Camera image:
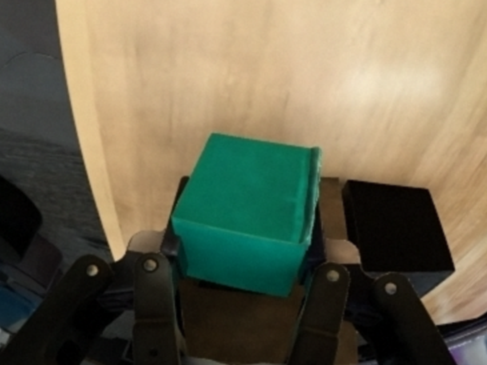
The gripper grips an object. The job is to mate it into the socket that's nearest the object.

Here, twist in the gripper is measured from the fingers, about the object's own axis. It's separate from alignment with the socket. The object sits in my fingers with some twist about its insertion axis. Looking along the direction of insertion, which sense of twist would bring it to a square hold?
Counterclockwise
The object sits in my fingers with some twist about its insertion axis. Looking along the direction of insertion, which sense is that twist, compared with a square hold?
Clockwise
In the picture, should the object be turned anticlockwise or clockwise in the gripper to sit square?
anticlockwise
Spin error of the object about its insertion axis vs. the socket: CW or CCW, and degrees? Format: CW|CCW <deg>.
CW 8
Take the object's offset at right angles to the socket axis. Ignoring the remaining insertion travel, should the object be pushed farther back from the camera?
Yes.
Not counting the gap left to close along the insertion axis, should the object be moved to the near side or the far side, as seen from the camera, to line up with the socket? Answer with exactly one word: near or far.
far
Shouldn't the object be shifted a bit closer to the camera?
No
